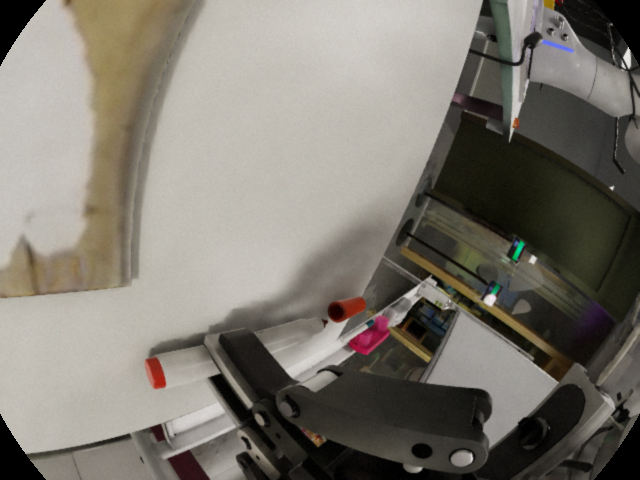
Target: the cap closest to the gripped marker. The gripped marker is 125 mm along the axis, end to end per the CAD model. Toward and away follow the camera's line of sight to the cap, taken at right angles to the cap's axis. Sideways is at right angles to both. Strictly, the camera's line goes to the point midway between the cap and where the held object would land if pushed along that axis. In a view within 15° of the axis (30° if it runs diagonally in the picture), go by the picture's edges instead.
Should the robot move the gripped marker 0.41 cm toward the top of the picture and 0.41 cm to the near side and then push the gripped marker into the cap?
Yes. It's already straight, so go ahead.
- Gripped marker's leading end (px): (327, 321)
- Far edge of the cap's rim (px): (330, 314)
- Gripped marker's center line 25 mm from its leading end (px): (305, 329)
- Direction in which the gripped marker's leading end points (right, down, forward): [0.59, 0.04, 0.80]
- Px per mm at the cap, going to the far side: 1.1
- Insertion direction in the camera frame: [0.59, 0.05, 0.81]
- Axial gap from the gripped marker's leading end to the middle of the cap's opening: 0.82 cm
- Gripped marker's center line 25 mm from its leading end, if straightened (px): (305, 329)
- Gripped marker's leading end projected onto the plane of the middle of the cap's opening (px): (334, 318)
